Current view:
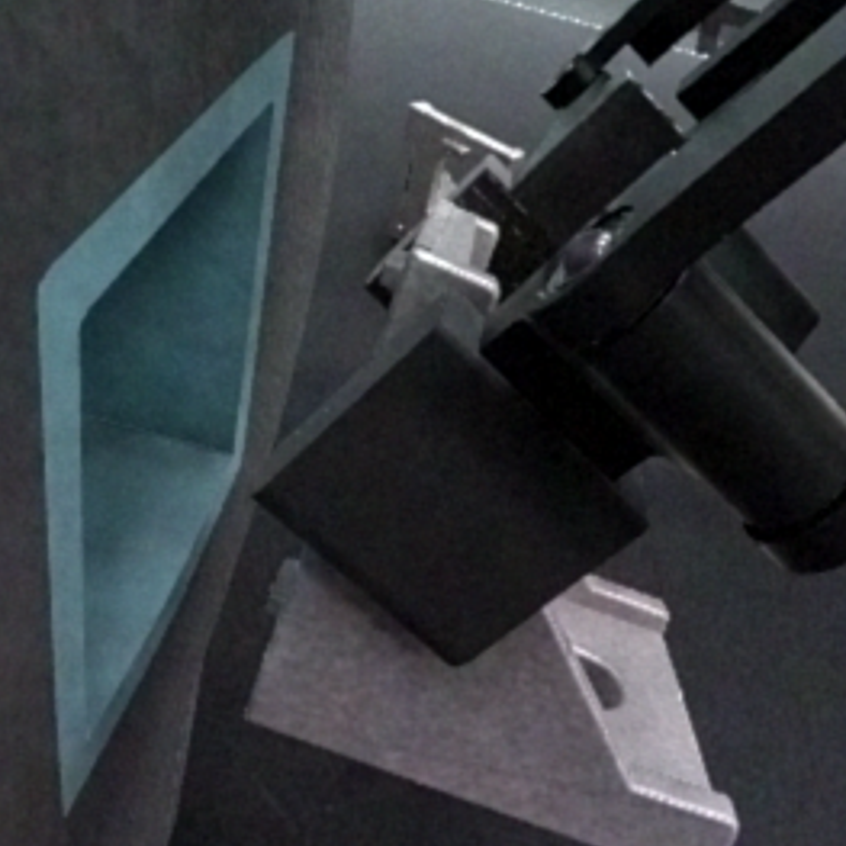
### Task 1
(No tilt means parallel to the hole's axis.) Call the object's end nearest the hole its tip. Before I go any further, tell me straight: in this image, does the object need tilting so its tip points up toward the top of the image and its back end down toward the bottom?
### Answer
No
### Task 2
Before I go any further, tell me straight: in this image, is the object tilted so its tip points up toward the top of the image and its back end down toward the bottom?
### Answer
Yes
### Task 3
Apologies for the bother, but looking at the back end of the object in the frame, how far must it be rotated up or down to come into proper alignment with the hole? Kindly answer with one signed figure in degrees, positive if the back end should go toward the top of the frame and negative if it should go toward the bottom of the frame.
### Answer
+5°
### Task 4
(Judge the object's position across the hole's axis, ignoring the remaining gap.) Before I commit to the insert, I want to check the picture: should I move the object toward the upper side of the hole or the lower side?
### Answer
Move it toward the lower side in the picture.
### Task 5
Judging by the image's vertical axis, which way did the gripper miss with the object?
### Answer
Up
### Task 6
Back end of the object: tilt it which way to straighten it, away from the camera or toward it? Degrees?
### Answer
Toward the camera, 3°
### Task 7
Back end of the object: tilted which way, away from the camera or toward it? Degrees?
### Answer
Away from the camera, 3°
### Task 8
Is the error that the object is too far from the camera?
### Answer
Yes
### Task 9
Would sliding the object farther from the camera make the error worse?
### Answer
Yes
